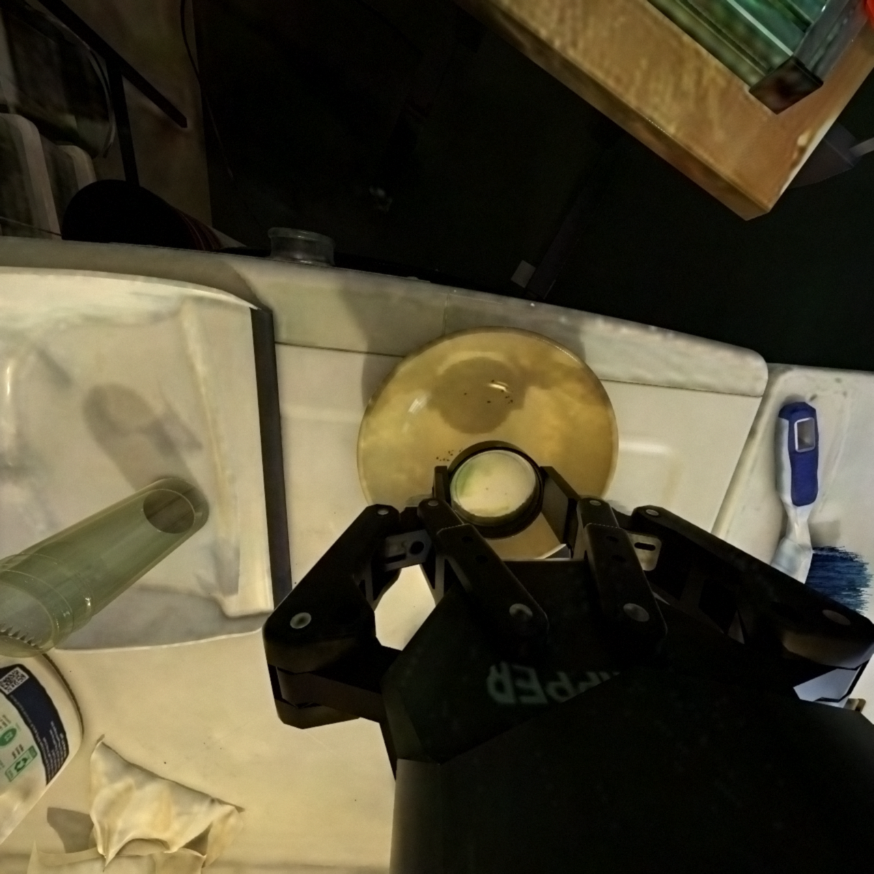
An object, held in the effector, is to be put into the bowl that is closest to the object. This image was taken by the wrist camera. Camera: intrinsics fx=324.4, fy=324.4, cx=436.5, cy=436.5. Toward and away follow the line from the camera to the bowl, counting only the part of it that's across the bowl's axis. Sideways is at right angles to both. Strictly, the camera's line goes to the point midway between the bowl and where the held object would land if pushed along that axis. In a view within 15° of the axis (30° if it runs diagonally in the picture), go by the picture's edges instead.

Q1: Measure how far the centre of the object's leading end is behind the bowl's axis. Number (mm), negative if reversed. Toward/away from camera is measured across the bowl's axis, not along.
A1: 8.2
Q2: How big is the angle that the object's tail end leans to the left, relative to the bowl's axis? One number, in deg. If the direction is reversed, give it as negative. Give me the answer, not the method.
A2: -1
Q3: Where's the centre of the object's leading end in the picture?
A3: (490, 485)
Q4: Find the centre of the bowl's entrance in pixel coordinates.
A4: (487, 462)
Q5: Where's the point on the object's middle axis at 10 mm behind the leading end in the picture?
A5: (494, 493)
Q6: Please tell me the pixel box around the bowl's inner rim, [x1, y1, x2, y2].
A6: [362, 331, 612, 569]
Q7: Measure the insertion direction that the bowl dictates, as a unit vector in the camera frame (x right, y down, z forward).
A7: [-0.01, -0.27, 0.96]
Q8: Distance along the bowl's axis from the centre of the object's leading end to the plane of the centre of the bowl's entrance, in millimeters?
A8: 10.1 mm
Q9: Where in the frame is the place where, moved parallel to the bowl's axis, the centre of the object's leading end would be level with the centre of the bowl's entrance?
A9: (487, 477)
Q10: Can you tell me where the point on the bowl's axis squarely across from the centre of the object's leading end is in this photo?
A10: (490, 469)
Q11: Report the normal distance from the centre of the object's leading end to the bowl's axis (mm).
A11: 8.8 mm
